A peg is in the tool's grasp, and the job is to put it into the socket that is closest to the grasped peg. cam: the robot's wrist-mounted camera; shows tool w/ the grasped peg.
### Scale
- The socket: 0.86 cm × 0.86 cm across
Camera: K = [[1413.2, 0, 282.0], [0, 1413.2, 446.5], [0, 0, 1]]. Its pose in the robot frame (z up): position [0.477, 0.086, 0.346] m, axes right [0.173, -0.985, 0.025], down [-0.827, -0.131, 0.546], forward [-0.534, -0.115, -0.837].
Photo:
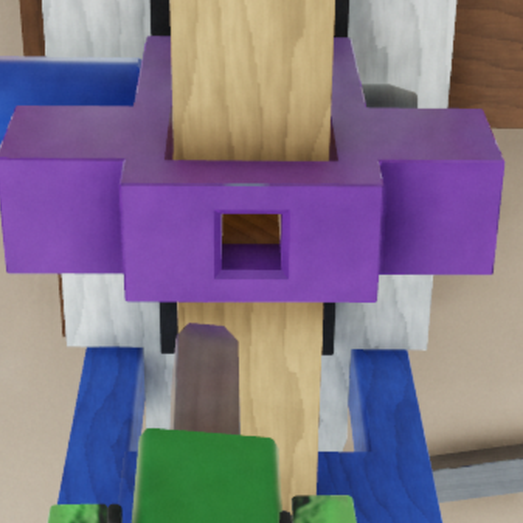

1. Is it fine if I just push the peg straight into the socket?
Not yet. Tilt the peg's back end 7 degrees nearer to the camera, pivoting on its leading end. Roll it 7 degrees anticlockwise, as seen from its back end. Move the peg 6.2 mm to the right and 7.1 mm nearer to the camera. Then slide it straight in.
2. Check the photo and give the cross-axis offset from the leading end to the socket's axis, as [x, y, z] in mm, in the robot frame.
[7.9, -5.1, 0.0]
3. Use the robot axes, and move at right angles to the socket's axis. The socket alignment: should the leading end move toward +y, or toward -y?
-y
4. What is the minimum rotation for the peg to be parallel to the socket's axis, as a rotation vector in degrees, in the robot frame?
[-2, 6, 0]
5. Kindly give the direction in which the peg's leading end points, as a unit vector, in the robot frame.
[0.11, 0.03, -0.99]
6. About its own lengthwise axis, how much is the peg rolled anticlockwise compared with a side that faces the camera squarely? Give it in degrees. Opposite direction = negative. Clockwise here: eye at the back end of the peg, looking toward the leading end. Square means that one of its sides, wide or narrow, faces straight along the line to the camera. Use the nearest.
-5
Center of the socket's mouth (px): [251, 245]
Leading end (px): [204, 339]
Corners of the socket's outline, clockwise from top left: [217, 213], [285, 214], [284, 275], [218, 275]
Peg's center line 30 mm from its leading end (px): [203, 488]
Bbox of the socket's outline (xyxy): [217, 213, 285, 275]
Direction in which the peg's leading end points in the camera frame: [-0.04, -0.64, 0.77]
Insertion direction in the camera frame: [-0.03, -0.55, 0.84]
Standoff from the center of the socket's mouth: 14.3 mm
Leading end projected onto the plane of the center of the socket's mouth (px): [206, 290]
